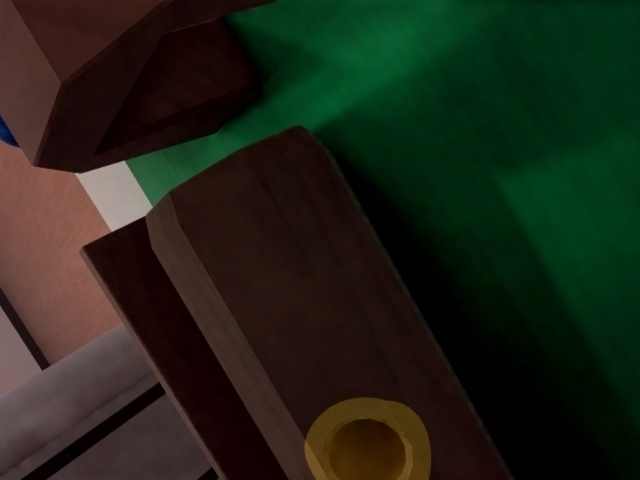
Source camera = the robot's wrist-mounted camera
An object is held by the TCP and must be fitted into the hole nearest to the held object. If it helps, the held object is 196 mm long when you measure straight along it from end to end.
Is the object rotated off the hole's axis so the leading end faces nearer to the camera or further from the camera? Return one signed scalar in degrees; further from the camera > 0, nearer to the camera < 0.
1

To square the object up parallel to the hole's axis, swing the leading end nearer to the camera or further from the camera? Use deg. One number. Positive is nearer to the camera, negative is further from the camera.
1

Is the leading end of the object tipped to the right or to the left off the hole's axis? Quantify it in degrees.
right, 1°

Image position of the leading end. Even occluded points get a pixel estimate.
(229, 169)

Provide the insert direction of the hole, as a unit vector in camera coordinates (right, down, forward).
[-0.50, -0.86, -0.08]

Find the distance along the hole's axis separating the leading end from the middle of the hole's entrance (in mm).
8.9 mm

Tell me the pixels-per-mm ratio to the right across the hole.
9.1

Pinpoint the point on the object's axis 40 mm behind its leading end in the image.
(383, 437)

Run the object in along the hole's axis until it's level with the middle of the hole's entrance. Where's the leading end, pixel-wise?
(192, 107)

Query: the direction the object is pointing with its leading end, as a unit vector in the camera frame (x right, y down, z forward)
[-0.49, -0.87, -0.06]

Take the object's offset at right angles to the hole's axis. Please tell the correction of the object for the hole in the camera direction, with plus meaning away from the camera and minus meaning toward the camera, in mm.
-8.8 mm

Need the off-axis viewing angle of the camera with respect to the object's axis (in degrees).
83°

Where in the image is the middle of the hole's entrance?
(226, 66)
